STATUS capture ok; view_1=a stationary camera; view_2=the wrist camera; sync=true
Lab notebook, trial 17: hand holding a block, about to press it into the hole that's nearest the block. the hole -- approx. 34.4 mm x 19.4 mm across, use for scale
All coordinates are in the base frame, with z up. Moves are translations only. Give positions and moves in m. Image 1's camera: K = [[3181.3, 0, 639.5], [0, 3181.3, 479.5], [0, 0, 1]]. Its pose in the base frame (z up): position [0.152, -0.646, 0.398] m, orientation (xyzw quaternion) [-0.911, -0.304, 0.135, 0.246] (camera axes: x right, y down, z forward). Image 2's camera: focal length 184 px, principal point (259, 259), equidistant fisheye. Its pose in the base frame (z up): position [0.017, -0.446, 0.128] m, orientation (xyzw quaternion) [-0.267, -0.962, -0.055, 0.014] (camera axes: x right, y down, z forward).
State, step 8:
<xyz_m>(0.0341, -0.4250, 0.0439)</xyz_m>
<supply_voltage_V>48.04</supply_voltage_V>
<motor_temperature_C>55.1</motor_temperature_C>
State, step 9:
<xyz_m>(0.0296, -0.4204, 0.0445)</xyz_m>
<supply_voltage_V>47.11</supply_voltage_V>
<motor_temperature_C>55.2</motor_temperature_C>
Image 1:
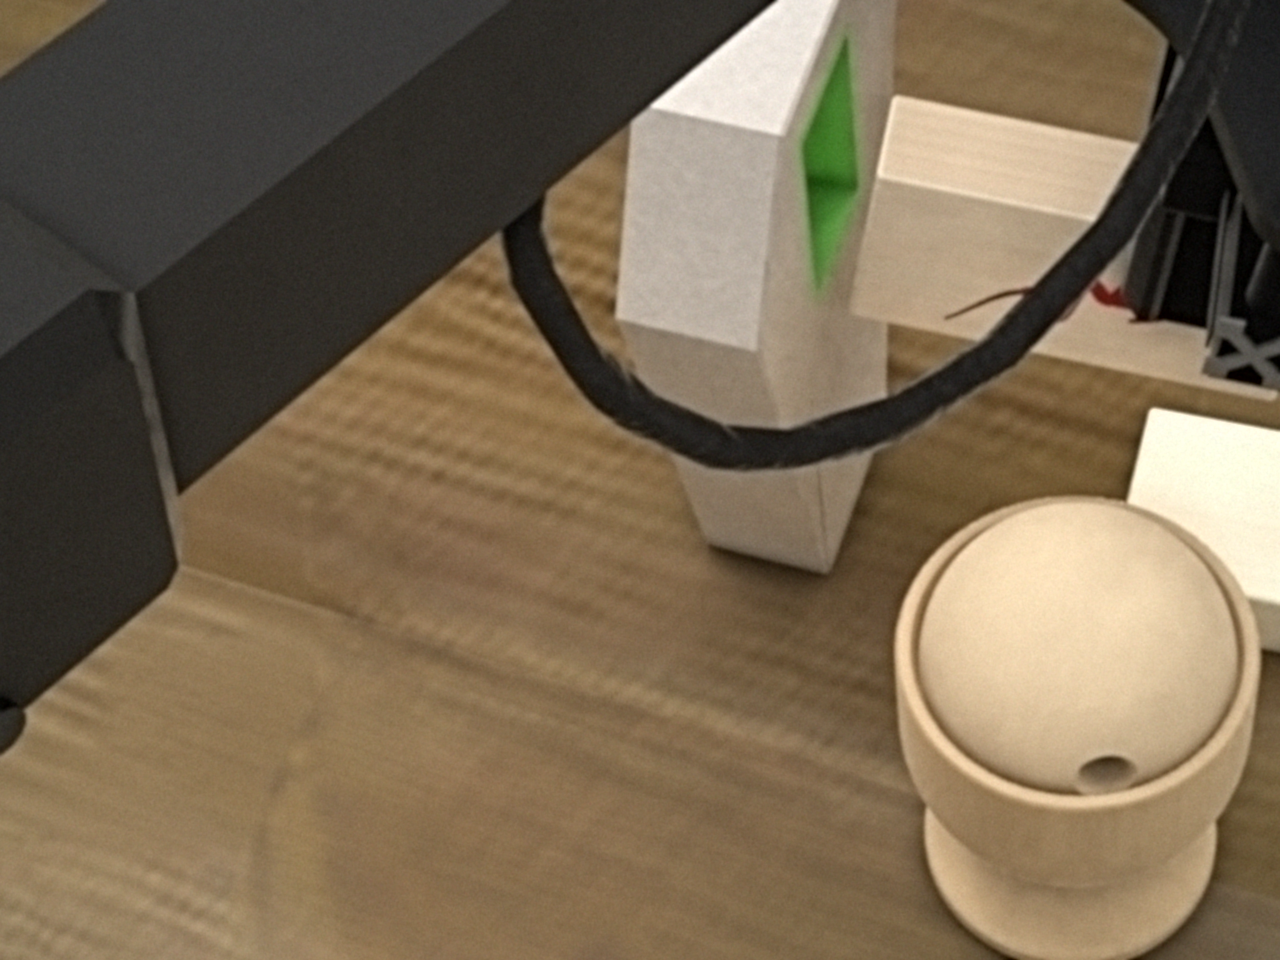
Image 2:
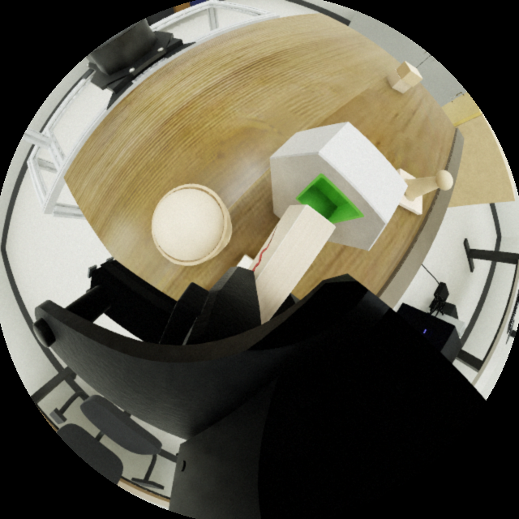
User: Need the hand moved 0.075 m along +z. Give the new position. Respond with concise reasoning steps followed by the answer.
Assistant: Now at (0.0296, -0.4204, 0.0445)
Move by (0.0000, 0.0000, 0.0750)
x: 0.0296 + 0.0000 = 0.0296
y: -0.4204 + 0.0000 = -0.4204
z: 0.0445 + 0.0750 = 0.1195
Answer: (0.0296, -0.4204, 0.1195)
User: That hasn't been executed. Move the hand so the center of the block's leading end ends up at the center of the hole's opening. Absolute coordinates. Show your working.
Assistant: Now at (0.0296, -0.4204, 0.0445)
Move by (-0.0059, -0.0006, 0.0050)
x: 0.0296 - 0.0059 = 0.0237
y: -0.4204 - 0.0006 = -0.4210
z: 0.0445 + 0.0050 = 0.0495
Answer: (0.0237, -0.4210, 0.0495)
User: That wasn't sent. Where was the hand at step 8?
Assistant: (0.0341, -0.4250, 0.0439)
